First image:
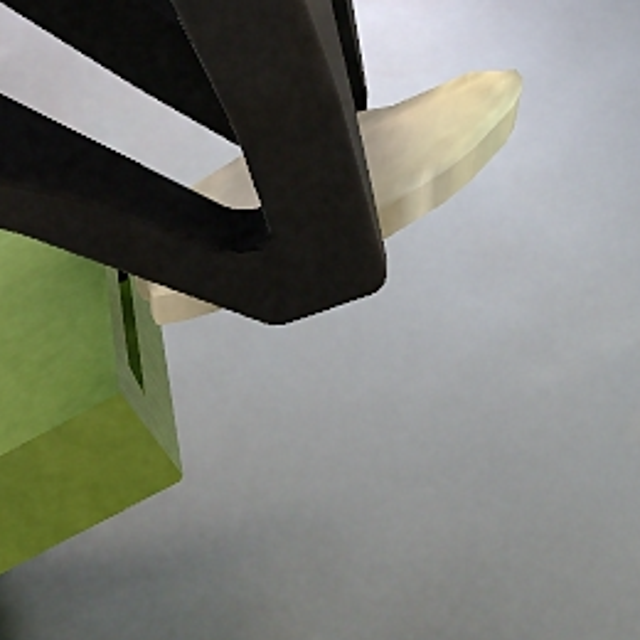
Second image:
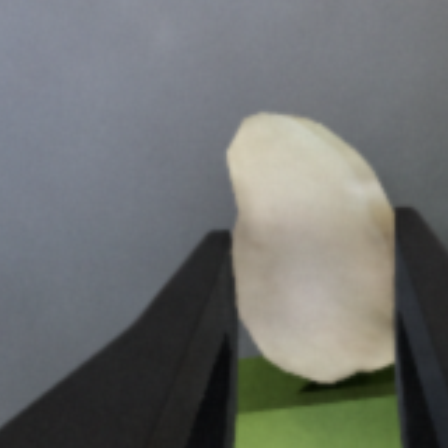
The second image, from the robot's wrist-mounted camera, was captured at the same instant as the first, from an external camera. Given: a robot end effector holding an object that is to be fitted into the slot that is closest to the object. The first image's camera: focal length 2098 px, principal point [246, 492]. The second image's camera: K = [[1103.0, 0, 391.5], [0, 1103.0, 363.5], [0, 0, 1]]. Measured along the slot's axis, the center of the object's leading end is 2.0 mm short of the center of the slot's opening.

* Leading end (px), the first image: [134, 272]
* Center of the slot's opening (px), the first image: [129, 318]
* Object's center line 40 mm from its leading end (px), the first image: [454, 131]
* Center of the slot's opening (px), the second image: [376, 377]
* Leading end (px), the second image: [336, 379]
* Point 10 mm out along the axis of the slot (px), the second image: [356, 330]
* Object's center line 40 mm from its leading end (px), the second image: [294, 164]
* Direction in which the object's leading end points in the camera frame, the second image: [0.10, 0.70, 0.70]
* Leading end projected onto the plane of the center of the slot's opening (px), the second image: [340, 388]
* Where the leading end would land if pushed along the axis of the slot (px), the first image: [118, 281]

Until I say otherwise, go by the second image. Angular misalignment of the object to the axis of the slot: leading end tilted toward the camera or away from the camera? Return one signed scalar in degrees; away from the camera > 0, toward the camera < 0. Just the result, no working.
+6

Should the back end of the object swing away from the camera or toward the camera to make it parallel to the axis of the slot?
Away

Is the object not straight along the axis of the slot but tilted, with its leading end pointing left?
Yes

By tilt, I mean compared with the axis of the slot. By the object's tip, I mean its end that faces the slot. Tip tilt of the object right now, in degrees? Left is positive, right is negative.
+10°
